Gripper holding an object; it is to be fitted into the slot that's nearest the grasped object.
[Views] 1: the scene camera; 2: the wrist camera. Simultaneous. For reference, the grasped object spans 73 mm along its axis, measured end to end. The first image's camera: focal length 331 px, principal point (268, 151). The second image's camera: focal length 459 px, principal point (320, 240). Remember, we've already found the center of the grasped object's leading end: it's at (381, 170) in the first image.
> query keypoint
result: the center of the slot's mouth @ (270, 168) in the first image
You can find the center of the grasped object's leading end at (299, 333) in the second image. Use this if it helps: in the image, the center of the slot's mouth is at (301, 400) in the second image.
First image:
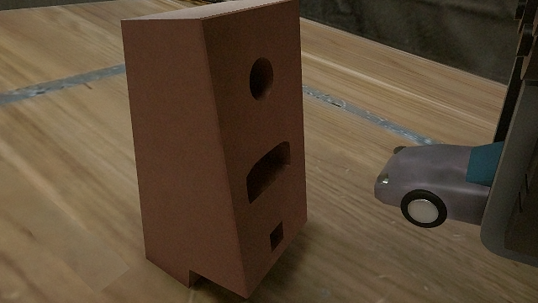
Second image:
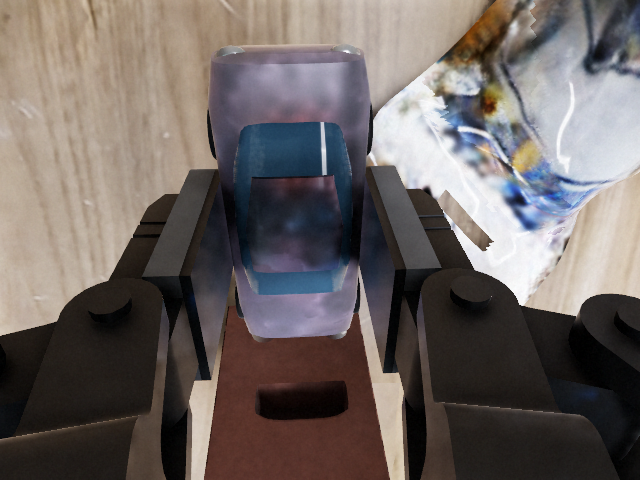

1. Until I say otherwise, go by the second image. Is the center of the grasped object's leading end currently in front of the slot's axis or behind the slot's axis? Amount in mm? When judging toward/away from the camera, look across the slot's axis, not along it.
In front, 9 mm
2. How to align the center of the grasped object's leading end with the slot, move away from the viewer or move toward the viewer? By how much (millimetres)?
Away, 9 mm
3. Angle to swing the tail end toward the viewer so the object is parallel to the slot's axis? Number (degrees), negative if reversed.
-4
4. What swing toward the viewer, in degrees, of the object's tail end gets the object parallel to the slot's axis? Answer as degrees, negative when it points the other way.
-4
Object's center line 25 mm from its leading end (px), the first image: (478, 186)
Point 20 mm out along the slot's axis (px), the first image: (318, 180)
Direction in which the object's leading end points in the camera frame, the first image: [-0.84, -0.13, 0.53]
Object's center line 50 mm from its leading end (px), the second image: (293, 165)
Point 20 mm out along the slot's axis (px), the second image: (300, 359)
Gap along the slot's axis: 41 mm
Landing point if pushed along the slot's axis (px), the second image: (302, 425)
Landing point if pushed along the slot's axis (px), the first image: (268, 146)
